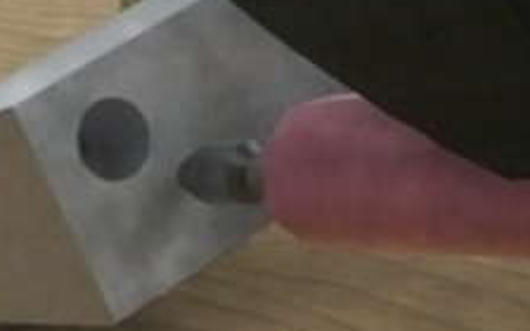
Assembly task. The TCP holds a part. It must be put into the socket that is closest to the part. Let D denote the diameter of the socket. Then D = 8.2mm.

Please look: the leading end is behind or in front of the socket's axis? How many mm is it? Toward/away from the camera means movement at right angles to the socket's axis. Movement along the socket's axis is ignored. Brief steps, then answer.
Leading end at (188, 174), socket at (113, 139)
Gap along the axis ≈ 1.1 mm
Pushed straight in, it lands at (182, 175)
Its miss has a component of 61.8 px away from the viewer
Scale that way ≈ 8.78 px/mm
Offset = 61.8 / 8.78 = 7.0 mm
Answer: 7.0 mm behind
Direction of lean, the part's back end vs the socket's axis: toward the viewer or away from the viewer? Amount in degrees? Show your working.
If it were straight, the part would be seen about 35° from end-on
It's seen about 36° from end-on
Its back end leans 36 - 35 = 1° away from the viewer, so its leading end points toward the viewer
Answer: 1 deg away
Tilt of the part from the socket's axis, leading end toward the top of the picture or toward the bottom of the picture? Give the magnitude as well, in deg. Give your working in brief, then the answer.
Leading end at (188, 174)
30 mm back along its center line: (429, 168)
If it were straight, that would be at (420, 135)
The difference has a component of 34.9 px toward the bottom of the picture
At about 13.06 px/mm, that's 34.9 / 13.06 = 2.7 mm
Its back end leans asin(2.7 / 30) = 5° that way, so its leading end points toward the top of the picture
Answer: 5 deg up
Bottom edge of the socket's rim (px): (120, 181)
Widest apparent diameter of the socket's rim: 85 px
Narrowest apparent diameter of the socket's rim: 73 px
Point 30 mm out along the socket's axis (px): (327, 89)
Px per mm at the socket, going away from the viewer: 9.0
